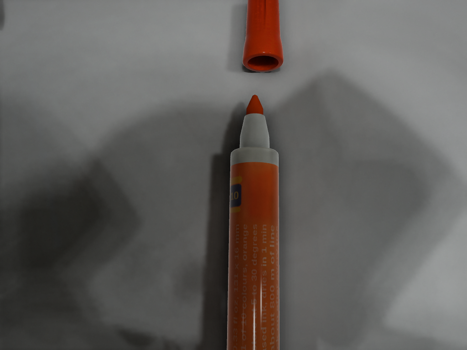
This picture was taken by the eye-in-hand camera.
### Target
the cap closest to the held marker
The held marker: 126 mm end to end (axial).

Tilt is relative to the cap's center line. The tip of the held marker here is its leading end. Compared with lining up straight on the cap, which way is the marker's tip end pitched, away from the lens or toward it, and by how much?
Away from the lens, 3°
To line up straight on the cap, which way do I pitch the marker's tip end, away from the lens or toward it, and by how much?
Toward the lens, 3°
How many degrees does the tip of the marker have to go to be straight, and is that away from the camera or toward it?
3°, toward the camera
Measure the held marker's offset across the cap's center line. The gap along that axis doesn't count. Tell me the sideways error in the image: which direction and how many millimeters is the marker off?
Left, 2.8 mm
